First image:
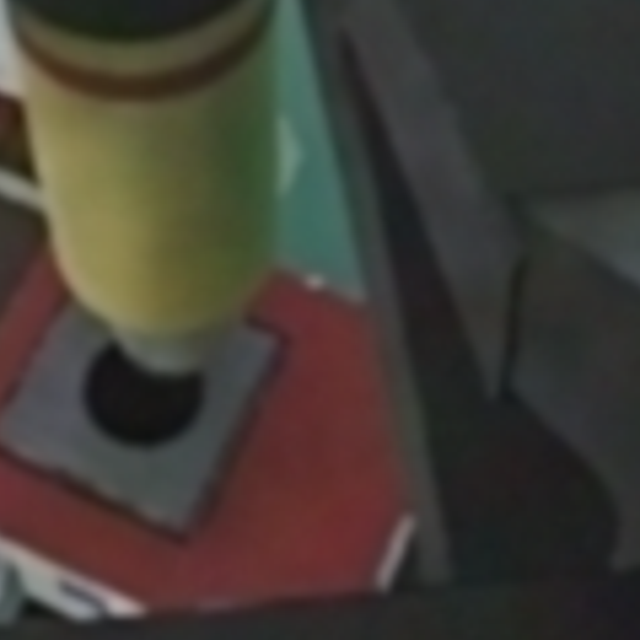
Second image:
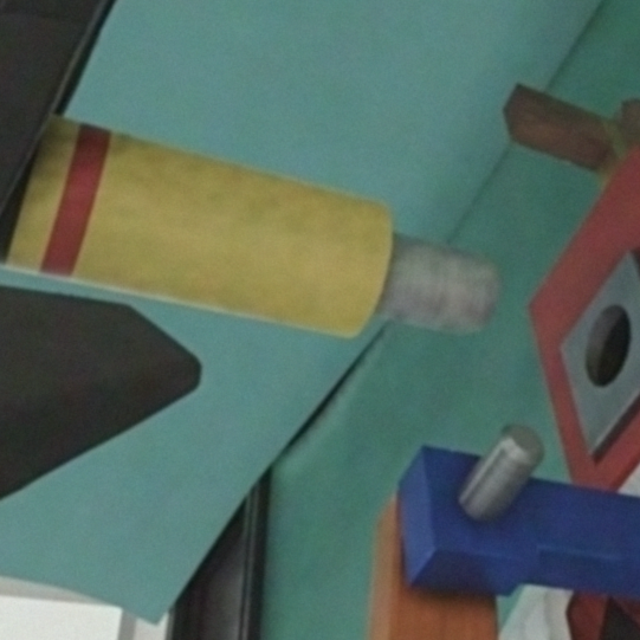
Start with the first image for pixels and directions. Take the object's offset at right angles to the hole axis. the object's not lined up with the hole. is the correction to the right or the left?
to the left

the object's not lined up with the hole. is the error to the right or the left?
to the right

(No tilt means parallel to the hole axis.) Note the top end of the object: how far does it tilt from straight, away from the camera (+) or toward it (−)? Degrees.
1.8°

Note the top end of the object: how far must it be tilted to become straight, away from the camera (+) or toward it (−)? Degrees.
-1.8°

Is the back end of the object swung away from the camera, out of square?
Yes

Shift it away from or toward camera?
Away

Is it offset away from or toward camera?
Toward
